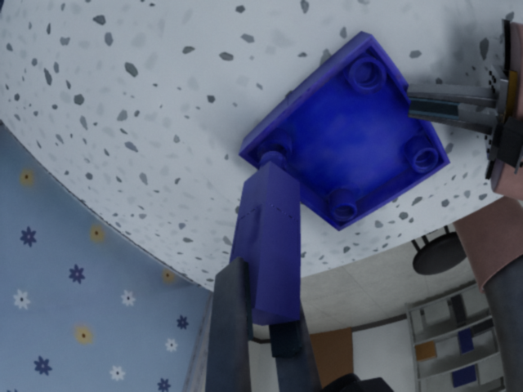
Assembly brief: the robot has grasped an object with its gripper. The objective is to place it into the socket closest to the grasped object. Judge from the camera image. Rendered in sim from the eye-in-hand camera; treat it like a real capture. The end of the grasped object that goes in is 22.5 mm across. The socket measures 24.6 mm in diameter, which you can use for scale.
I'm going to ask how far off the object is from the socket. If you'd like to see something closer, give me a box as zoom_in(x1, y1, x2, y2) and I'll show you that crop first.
zoom_in(200, 90, 370, 260)
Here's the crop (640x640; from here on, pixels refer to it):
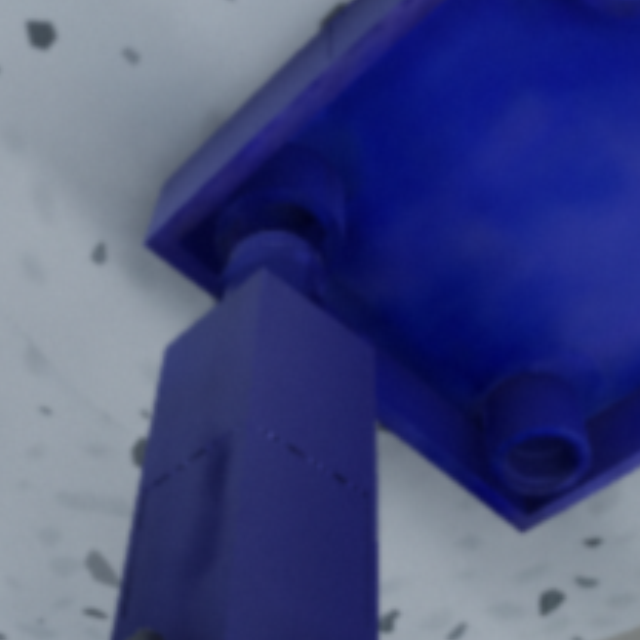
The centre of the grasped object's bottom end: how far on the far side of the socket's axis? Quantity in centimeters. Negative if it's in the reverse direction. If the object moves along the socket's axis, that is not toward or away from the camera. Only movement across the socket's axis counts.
-1.3
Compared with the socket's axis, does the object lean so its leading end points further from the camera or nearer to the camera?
Nearer
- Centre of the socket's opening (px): (279, 243)
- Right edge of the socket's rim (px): (328, 249)
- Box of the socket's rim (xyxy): [230, 202, 327, 282]
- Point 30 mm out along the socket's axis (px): (271, 316)
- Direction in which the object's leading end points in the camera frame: [0.09, -0.74, 0.66]
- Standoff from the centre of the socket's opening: 2.9 cm
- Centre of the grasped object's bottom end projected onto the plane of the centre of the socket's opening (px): (282, 198)
